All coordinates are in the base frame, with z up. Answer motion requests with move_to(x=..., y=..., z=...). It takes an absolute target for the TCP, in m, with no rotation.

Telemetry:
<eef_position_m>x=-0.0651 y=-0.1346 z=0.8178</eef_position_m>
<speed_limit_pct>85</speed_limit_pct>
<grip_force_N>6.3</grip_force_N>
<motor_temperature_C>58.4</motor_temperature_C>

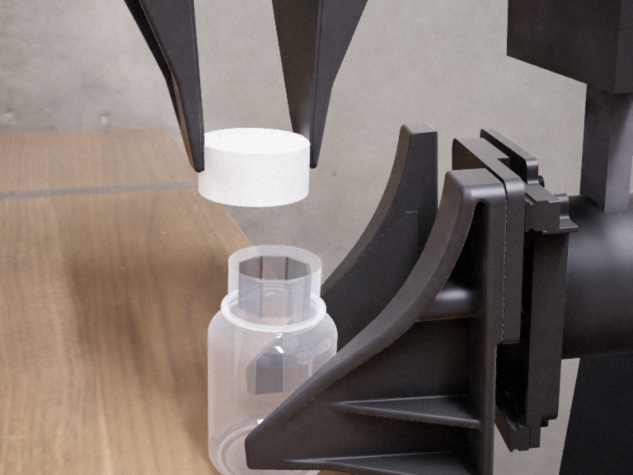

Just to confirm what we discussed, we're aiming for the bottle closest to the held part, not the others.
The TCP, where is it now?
x=-0.0651 y=-0.1346 z=0.8178
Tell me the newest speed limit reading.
85%
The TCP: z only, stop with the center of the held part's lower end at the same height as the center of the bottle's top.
move_to(x=-0.0651, y=-0.1346, z=0.7926)
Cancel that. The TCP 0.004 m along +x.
move_to(x=-0.0611, y=-0.1346, z=0.8178)
